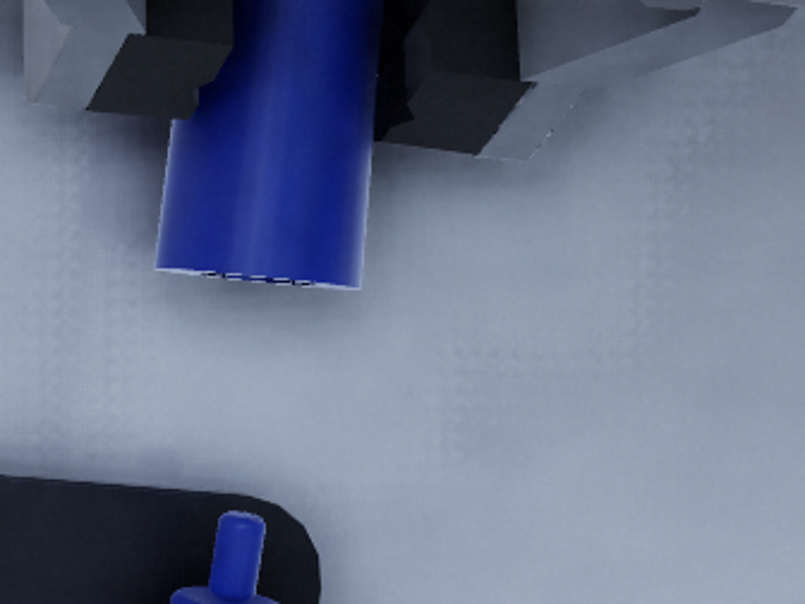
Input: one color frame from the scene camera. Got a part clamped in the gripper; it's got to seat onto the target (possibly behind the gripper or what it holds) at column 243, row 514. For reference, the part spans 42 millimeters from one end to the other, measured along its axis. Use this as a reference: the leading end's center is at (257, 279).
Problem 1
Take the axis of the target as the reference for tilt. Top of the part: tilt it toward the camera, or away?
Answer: Toward
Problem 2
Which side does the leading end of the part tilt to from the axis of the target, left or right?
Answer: right
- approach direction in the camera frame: [-0.12, 0.97, 0.19]
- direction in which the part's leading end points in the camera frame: [-0.10, 0.99, 0.05]
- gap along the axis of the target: 21.8 mm
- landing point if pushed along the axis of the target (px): (226, 513)
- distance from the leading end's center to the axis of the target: 1.7 mm
